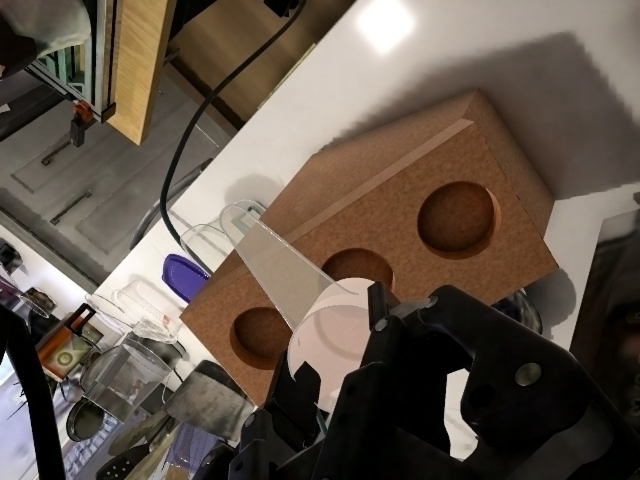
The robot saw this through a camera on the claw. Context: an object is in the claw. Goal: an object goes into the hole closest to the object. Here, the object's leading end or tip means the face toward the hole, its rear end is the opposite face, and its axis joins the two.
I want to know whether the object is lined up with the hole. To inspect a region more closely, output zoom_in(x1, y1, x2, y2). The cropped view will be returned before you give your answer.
zoom_in(250, 210, 460, 420)
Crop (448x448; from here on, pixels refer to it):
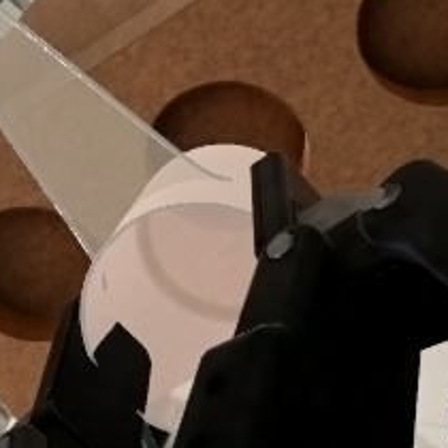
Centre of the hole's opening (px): (226, 158)
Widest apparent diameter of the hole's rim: 165 px
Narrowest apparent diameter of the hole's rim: 149 px
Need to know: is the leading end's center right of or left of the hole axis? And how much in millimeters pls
0 mm
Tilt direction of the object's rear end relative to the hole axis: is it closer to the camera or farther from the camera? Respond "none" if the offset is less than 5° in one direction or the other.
Closer
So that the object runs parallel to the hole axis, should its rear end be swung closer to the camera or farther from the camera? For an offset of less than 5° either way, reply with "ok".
Farther
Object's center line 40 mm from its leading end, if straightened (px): (233, 332)
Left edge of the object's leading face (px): (139, 230)
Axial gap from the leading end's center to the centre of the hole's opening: 46 mm
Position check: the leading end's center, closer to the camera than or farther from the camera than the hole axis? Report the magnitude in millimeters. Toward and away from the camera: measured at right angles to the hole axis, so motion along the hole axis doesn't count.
Closer, 2 mm
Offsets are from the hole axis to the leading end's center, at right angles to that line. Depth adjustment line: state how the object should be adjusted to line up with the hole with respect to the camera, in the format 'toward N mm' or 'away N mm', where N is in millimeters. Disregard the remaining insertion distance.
away 2 mm
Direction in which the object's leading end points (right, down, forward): [0.18, -0.19, 0.97]
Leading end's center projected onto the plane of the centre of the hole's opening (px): (225, 150)
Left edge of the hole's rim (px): (144, 161)
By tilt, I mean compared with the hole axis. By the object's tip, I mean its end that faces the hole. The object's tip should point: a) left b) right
a
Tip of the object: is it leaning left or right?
Right.
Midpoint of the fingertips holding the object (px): (197, 256)
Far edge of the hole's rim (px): (229, 231)
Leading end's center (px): (228, 231)
